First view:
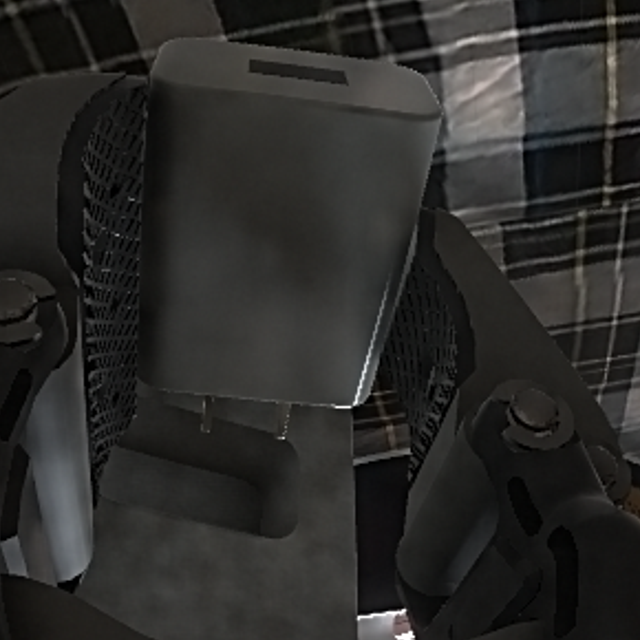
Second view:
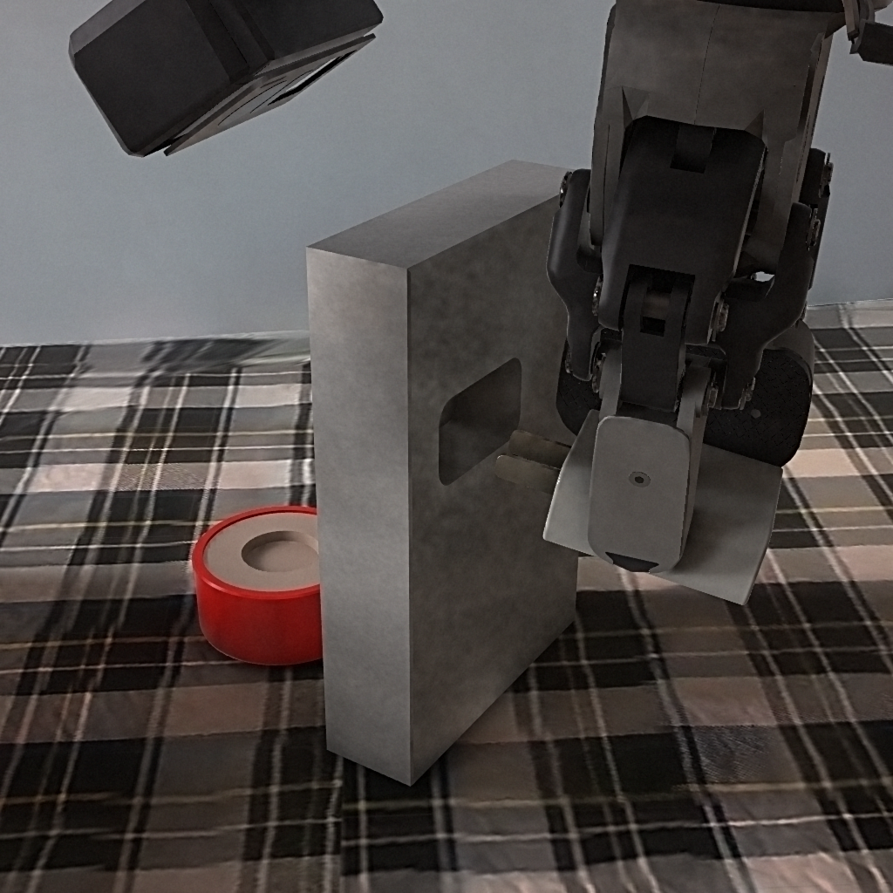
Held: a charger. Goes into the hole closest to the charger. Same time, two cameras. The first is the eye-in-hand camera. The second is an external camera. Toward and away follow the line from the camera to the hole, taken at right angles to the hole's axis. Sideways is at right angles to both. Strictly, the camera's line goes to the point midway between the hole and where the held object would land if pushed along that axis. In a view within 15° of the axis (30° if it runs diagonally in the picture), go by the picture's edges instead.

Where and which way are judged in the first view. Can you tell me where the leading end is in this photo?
(242, 427)

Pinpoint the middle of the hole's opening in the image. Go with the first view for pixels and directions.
(199, 465)

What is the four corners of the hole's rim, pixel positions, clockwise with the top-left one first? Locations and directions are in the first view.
(104, 385), (299, 439), (298, 544), (81, 492)

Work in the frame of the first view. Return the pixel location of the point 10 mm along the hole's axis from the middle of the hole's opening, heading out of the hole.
(218, 437)

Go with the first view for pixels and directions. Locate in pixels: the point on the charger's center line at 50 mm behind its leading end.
(283, 165)

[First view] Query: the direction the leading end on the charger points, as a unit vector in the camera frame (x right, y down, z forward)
[-0.13, 0.84, 0.52]

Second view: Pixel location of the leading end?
(503, 451)

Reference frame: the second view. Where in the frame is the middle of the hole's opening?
(481, 420)

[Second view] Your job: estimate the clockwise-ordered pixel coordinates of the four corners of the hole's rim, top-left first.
(438, 406), (522, 351), (519, 432), (438, 492)

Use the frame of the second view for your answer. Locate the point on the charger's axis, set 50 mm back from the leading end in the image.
(707, 516)

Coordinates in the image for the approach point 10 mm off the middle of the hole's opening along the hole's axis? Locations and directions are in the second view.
(517, 430)

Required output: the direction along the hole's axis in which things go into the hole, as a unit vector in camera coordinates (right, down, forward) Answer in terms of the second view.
[-0.84, -0.24, 0.48]

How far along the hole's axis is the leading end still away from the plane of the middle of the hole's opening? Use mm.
8.8 mm

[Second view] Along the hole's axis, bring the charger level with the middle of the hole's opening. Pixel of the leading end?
(471, 442)

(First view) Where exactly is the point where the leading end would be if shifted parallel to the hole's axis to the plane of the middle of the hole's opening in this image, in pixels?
(224, 452)

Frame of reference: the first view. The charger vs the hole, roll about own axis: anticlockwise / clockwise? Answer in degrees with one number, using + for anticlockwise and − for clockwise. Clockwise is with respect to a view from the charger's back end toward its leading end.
-1

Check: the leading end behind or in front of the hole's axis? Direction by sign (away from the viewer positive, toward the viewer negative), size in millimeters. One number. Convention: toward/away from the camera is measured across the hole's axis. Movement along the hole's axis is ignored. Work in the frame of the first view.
5.6

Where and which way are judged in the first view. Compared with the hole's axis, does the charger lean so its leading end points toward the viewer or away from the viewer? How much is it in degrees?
toward, 4°

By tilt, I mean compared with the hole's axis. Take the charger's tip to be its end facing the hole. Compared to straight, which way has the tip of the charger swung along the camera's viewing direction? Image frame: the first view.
Toward the camera

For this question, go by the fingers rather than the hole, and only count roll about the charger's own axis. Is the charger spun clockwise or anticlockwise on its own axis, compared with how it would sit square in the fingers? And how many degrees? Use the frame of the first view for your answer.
anticlockwise, 1°
